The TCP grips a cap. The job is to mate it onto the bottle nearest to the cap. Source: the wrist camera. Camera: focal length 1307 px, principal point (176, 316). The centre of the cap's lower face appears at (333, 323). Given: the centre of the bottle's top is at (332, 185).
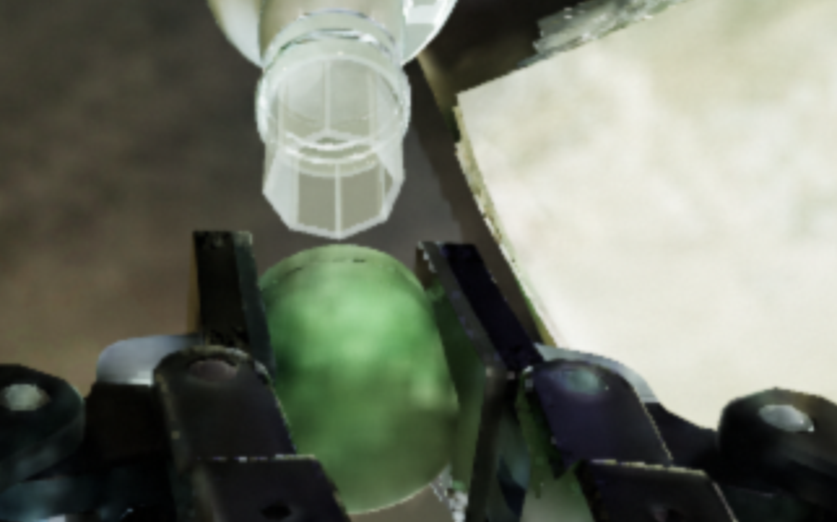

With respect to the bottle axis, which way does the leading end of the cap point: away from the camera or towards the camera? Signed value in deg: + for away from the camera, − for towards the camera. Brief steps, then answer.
If it were straight, the cap would be seen about 43° from end-on
It's seen about 38° from end-on
Its rear end leans 43 - 38 = 5° towards the camera, so its leading end points away from the camera
Answer: 5
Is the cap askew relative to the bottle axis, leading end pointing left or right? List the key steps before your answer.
Leading end at (333, 323)
20 mm back along its center line: (352, 426)
If it were straight, that would be at (333, 439)
The difference has a component of 18.5 px right
At about 8.53 px/mm, that's 18.5 / 8.53 = 2.2 mm
Its rear end leans asin(2.2 / 20) = 6° that way, so its leading end points left
Answer: Left
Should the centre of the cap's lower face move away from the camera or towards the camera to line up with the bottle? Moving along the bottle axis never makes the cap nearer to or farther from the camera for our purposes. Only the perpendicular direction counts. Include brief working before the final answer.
Leading end at (333, 323), bottle at (332, 185)
Gap along the axis ≈ 31.3 mm
Pushed straight on, it lands at (332, 177)
Its miss has a component of 8.5 px towards the camera
Scale that way ≈ 5.41 px/mm
Offset = 8.5 / 5.41 = 1.6 mm
Answer: Away
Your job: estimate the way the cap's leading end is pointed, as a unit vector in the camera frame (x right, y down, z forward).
[-0.02, -0.60, 0.80]
